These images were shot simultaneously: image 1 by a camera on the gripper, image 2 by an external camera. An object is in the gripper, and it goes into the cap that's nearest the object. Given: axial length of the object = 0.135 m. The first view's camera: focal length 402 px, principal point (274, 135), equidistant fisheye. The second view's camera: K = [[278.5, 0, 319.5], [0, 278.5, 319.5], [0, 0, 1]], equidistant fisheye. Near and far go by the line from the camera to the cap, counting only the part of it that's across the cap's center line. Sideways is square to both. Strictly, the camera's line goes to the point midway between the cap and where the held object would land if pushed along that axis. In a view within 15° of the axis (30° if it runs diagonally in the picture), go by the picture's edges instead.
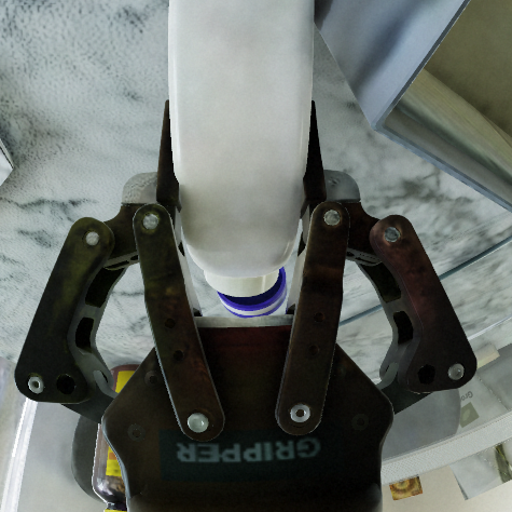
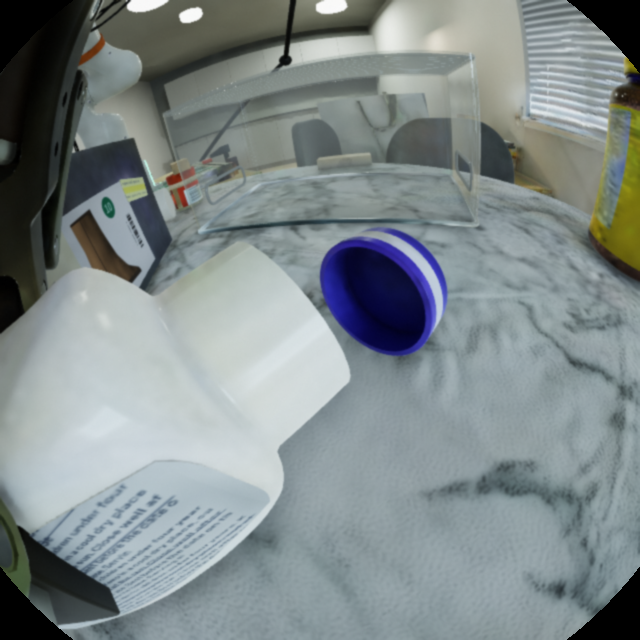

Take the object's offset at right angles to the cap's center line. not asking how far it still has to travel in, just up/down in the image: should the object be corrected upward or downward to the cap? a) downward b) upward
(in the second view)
a
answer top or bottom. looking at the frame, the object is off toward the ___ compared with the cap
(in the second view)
top
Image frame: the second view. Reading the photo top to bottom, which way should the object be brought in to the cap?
Toward the bottom
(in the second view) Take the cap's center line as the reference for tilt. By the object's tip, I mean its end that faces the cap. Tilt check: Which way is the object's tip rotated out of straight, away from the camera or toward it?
The tip is rotated 14.7° toward the camera.
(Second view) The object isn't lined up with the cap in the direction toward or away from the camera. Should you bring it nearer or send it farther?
Farther
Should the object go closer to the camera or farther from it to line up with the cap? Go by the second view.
Farther
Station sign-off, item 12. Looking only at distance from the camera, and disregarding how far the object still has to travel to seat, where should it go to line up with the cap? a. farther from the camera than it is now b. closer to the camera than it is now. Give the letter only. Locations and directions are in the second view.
a
